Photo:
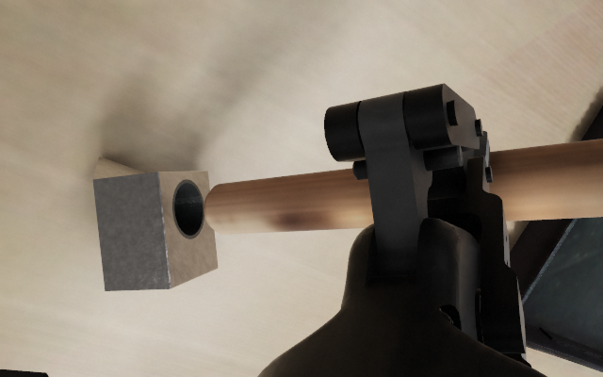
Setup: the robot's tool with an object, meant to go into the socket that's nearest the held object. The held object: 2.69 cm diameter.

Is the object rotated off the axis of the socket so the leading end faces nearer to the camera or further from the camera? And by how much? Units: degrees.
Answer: 13 degrees further
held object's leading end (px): (217, 209)
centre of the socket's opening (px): (189, 209)
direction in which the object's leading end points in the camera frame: [-0.86, 0.09, 0.51]
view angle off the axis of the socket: 59 degrees
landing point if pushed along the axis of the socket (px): (189, 212)
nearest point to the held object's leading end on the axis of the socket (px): (217, 206)
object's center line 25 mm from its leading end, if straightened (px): (261, 205)
